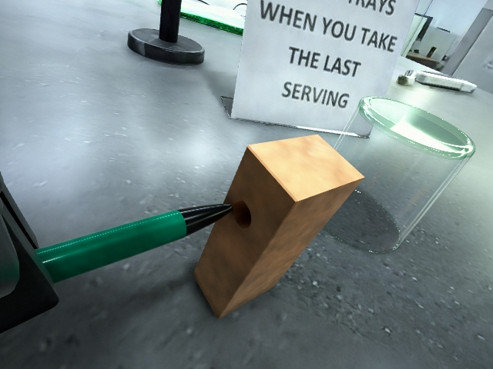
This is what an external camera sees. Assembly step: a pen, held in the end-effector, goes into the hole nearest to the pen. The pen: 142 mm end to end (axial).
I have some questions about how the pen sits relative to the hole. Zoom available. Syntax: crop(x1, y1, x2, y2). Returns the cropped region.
crop(120, 120, 290, 290)
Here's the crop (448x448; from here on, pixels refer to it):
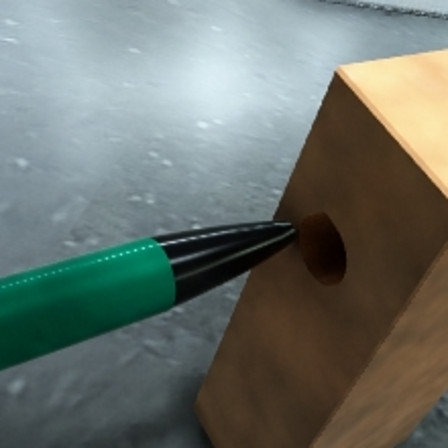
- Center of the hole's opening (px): [322, 247]
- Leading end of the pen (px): [289, 231]
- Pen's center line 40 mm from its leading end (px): [15, 318]
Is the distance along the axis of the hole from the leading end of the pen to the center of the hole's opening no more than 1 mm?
Yes
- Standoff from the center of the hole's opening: 0.3 mm
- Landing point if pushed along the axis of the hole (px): [291, 231]
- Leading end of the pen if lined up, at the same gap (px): [320, 248]
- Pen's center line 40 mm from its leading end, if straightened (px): [11, 318]
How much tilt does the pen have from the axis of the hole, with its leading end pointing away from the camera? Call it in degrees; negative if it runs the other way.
3
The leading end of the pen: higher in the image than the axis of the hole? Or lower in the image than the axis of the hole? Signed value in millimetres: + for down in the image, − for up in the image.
-3.7
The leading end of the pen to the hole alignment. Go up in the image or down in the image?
Down
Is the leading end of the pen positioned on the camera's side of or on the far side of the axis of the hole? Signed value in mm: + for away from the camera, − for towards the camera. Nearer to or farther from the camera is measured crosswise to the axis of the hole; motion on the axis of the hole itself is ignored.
6.1
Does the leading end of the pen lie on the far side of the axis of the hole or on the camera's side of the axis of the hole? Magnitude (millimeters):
Far side, 6.1 mm
